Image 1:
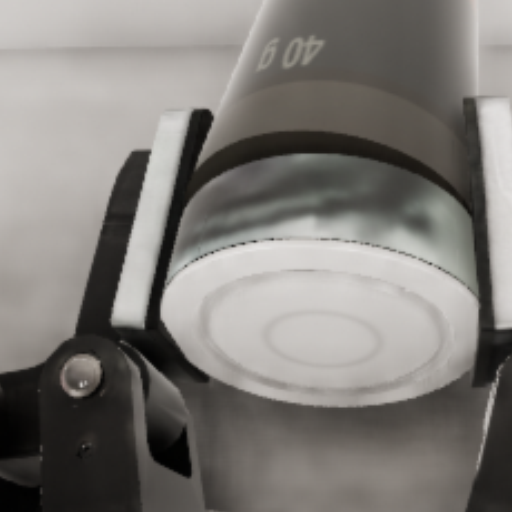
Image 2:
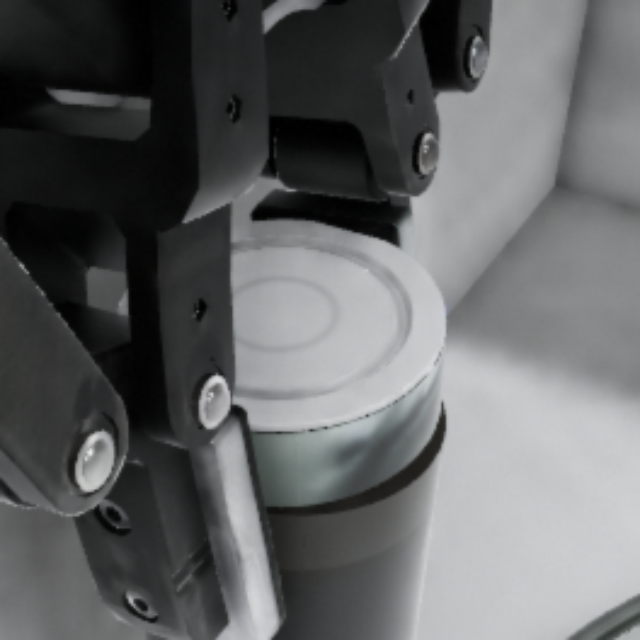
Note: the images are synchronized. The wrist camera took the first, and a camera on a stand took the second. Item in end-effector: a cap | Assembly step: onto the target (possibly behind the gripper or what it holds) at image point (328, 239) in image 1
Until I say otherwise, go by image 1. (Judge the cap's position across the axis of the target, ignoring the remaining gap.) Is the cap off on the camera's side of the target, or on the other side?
the other side

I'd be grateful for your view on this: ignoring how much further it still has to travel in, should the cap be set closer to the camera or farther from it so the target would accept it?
closer

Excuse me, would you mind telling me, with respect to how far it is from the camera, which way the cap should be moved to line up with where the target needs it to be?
Nearer the camera

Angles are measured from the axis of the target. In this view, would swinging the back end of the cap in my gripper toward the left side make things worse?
No

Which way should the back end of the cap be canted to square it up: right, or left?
It should be canted left.
